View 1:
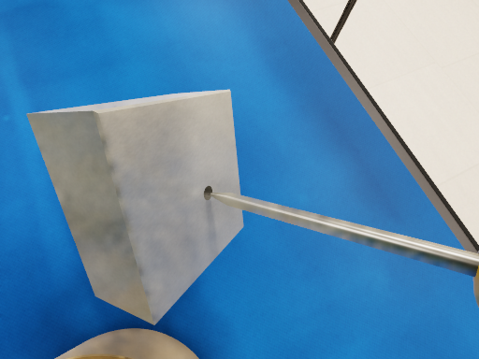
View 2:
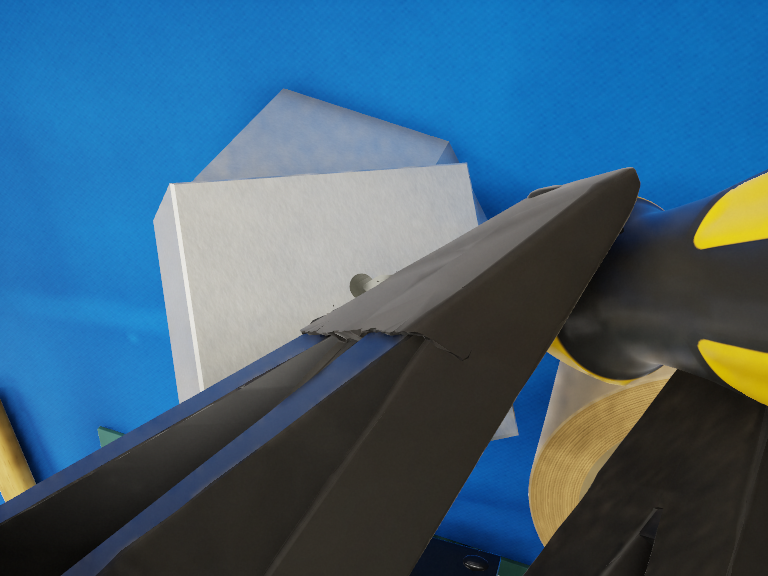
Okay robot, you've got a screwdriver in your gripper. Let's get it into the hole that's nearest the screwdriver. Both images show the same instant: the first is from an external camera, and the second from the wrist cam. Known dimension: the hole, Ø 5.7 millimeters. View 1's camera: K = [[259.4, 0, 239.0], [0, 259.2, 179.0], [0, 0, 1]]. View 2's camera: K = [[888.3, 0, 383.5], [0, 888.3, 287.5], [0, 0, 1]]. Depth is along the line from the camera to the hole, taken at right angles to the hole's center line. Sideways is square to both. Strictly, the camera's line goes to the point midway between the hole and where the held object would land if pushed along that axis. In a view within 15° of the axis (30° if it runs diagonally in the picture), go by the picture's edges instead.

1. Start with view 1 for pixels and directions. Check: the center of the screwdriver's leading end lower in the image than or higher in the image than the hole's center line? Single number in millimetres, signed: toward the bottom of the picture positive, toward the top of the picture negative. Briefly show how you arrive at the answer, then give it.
Leading end at [211, 194], hole at [208, 193]
Gap along the axis ≈ 1.8 mm
Pushed straight in, it lands at [207, 193]
Its miss has a component of 0.8 px toward the bottom of the picture
Scale that way ≈ 2.62 px/mm
Offset = 0.8 / 2.62 = 0.3 mm
=> 0.3
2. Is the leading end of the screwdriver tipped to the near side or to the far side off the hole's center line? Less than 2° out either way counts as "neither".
Far side
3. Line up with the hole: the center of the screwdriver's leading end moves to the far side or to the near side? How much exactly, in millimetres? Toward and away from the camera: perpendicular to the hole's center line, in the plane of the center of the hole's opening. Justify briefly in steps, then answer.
View 1: leading end at [211, 194], hole at [208, 193]
View 2: leading end at [366, 287], hole at [362, 286]
Let g be the gap along the axis, d the offset away from view 1's camera, and s the offset downward in view 1
s ≈ 0.3 mm
In view 1 it looks 1.4 mm out along the axis: 0.83 g + 0.56 d = 1.4
In view 2 it looks 0.4 mm across the axis (down is positive): -0.66 d + 0.75 s = 0.4
Solving: g = 1.9 mm, d = -0.3 mm
=> Far side, 0.3 mm
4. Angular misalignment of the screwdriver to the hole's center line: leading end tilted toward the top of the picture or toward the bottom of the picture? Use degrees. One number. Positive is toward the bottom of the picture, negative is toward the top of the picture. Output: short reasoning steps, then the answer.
Leading end at [211, 194]
50 mm back along its center line: [347, 231]
If it were straight, that would be at [355, 215]
The difference has a component of 16.2 px toward the bottom of the picture
At about 3.65 px/mm, that's 16.2 / 3.65 = 4.4 mm
Its rear end leans asin(4.4 / 50) = 5° that way, so its leading end points toward the top of the picture
=> -5
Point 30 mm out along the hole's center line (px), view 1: [283, 204]
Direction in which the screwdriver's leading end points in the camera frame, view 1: [-0.78, -0.16, 0.61]
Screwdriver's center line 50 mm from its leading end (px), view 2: [482, 289]
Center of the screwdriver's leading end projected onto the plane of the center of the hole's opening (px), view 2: [363, 288]
